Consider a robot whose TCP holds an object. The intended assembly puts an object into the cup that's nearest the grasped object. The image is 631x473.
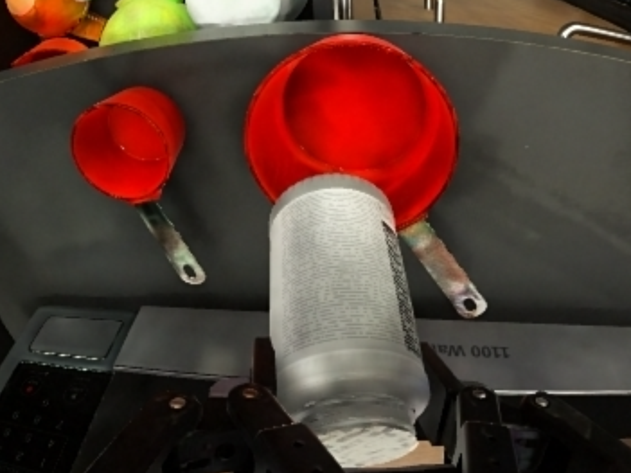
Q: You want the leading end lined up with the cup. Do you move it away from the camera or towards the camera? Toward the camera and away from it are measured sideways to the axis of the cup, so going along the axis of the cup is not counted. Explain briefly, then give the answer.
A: Leading end at (330, 216), cup at (351, 148)
Gap along the axis ≈ 13.4 mm
Pushed straight in, it lands at (332, 200)
Its miss has a component of 53.9 px away from the camera
Scale that way ≈ 1.98 px/mm
Offset = 53.9 / 1.98 = 27.2 mm
So: Towards
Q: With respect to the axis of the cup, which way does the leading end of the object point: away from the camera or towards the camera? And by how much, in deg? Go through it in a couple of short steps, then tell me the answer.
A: Leading end at (330, 216)
50 mm back along its center line: (340, 312)
If it were straight, that would be at (320, 295)
The difference has a component of 16.6 px away from the camera
At about 2.0 px/mm, that's 16.6 / 2.0 = 8.3 mm
Its tail end leans asin(8.3 / 50) = 10° that way, so its leading end points towards the camera
So: Towards, 10°
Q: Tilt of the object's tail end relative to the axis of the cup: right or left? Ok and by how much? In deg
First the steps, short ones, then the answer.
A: Leading end at (330, 216)
50 mm back along its center line: (340, 312)
If it were straight, that would be at (320, 295)
The difference has a component of 22.2 px right
At about 2.79 px/mm, that's 22.2 / 2.79 = 8.0 mm
Its tail end leans asin(8.0 / 50) = 9° that way, so its leading end points left
So: Right, 9°
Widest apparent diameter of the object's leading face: 117 px
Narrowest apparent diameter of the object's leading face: 84 px
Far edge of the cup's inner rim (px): (341, 233)
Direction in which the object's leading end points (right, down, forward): [-0.03, -0.81, 0.59]
